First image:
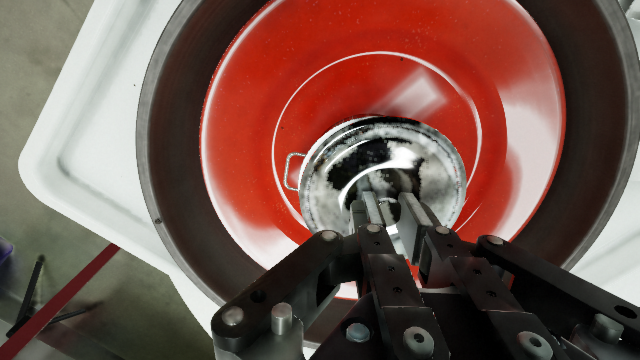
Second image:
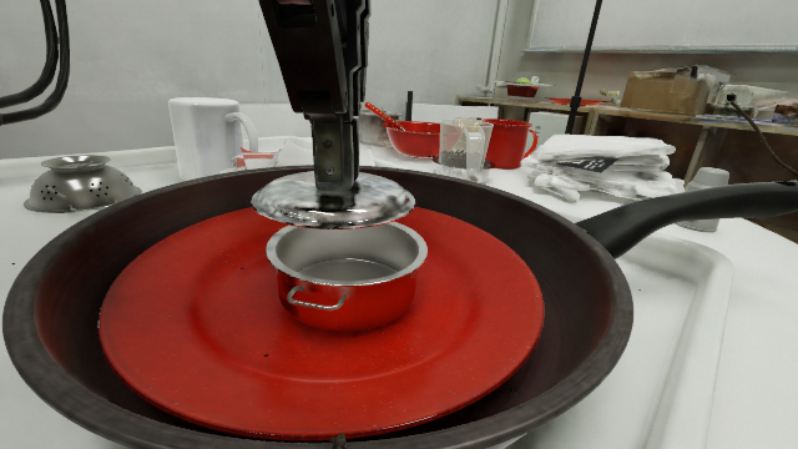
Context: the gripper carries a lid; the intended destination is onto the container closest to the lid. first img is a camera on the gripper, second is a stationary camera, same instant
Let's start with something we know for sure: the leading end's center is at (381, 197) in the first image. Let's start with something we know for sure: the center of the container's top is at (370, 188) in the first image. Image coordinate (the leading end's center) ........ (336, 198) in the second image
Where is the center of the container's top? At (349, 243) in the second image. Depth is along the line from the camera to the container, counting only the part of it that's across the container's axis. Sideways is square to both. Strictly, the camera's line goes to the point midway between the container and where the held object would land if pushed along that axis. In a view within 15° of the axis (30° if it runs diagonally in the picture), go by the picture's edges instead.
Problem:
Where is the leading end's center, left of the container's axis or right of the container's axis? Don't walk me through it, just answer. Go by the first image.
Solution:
Right

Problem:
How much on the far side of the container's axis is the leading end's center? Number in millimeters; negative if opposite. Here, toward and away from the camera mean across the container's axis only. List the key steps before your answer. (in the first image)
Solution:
The first image: leading end at (381, 197), container at (370, 188)
The second image: leading end at (336, 198), container at (349, 243)
Let g be the gap along the axis, d the offset away from the first image's camera, and s the offset to the right in the first image
s ≈ 4.7 mm
In the first image it looks 6.9 mm out along the axis: 0.47 g + 0.88 d - 0.02 s = 6.9
In the second image it looks 27.3 mm out along the axis: 0.9 g + 0.09 d + 0.42 s = 27.3
Solving: g = 28.9 mm, d = -7.5 mm
=> -7.5
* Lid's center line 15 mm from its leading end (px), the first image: (386, 210)
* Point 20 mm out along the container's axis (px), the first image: (374, 203)
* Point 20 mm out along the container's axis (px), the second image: (349, 213)
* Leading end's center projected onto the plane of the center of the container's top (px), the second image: (336, 240)
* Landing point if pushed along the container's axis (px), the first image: (374, 177)

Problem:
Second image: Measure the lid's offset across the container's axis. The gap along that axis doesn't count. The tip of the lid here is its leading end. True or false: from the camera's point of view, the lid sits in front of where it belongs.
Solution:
False
